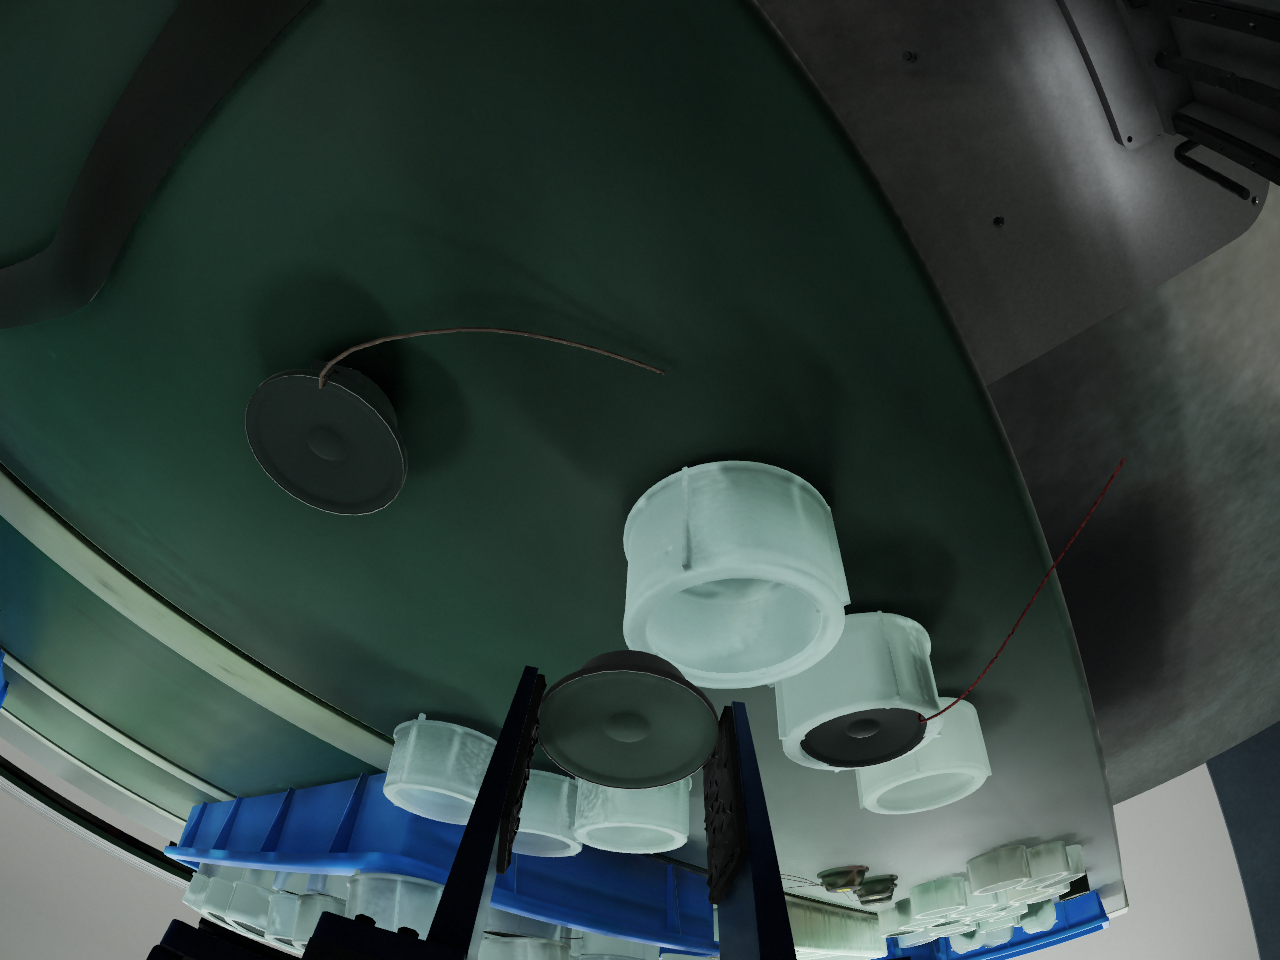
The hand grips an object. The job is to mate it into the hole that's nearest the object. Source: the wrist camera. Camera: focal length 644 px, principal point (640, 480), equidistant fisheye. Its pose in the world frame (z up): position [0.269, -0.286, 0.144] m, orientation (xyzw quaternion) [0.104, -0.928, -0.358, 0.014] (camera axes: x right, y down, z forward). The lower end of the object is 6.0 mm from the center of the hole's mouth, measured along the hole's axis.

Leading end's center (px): (630, 687)
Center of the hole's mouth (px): (734, 635)
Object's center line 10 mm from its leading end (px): (628, 711)
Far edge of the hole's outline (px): (729, 680)
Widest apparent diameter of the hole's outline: 176 px
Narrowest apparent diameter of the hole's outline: 100 px
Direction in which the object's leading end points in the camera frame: [0.04, -0.44, 0.90]
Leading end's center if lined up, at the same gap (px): (735, 653)
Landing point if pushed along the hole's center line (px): (631, 671)

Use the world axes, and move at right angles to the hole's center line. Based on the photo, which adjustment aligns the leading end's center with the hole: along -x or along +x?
-x

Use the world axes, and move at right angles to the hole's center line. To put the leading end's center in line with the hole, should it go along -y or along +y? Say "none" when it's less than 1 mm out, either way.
-y

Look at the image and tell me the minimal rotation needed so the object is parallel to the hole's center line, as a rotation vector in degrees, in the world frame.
[-16, -3, 0]

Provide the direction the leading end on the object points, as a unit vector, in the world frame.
[-0.05, 0.27, -0.96]

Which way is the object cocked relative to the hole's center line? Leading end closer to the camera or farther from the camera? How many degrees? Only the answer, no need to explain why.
16° farther

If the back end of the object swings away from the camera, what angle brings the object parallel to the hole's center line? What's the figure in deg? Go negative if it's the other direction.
16

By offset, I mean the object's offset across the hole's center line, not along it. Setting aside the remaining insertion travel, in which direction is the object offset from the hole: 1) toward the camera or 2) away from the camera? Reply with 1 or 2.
2

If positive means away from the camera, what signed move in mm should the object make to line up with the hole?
-20 mm
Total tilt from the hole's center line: 16°
